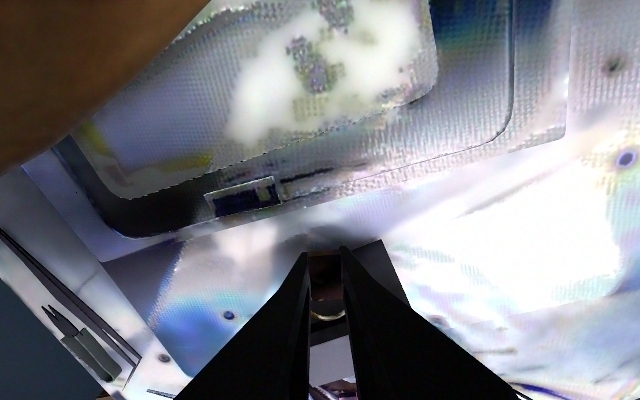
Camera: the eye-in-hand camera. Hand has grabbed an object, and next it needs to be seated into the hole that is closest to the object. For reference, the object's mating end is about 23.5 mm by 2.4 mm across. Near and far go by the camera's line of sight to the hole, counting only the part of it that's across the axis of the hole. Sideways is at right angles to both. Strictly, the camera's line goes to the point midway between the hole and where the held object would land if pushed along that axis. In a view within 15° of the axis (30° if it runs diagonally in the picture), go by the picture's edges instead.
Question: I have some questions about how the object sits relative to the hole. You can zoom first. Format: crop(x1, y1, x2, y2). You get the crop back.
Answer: crop(210, 210, 380, 380)
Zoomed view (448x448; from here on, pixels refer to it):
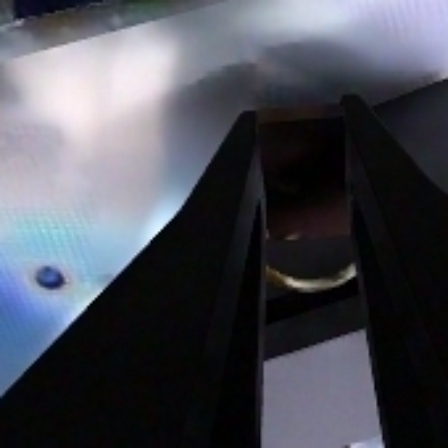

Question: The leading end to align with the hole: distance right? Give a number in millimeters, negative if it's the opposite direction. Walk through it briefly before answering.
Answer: Leading end at [313, 289], hole at [302, 300]
Gap along the axis ≈ 3.0 mm
Pushed straight in, it lands at [319, 299]
Its miss has a component of 15.6 px right
Scale that way ≈ 4.96 px/mm
Offset = 15.6 / 4.96 = 3.1 mm
Final answer: -3.1

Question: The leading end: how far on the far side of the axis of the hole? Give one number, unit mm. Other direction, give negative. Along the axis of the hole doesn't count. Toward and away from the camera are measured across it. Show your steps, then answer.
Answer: Leading end at [313, 289], hole at [302, 300]
Gap along the axis ≈ 3.0 mm
Pushed straight in, it lands at [319, 299]
Its miss has a component of 9.7 px toward the camera
Scale that way ≈ 3.6 px/mm
Offset = 9.7 / 3.6 = 2.7 mm
Final answer: -2.7

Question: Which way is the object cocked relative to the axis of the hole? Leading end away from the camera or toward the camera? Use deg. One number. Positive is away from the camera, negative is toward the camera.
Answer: 16

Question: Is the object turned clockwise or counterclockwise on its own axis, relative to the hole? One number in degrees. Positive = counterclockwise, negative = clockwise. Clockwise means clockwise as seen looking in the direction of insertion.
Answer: 1

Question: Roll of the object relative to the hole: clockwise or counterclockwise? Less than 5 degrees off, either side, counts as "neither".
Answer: neither

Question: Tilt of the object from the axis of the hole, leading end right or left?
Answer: Left

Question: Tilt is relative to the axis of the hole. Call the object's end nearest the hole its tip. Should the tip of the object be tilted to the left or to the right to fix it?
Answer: The tip should be tilted to the right.

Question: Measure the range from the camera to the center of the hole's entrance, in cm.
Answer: 14.9 cm

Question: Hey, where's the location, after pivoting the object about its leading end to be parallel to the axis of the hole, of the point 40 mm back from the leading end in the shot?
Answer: [224, 141]
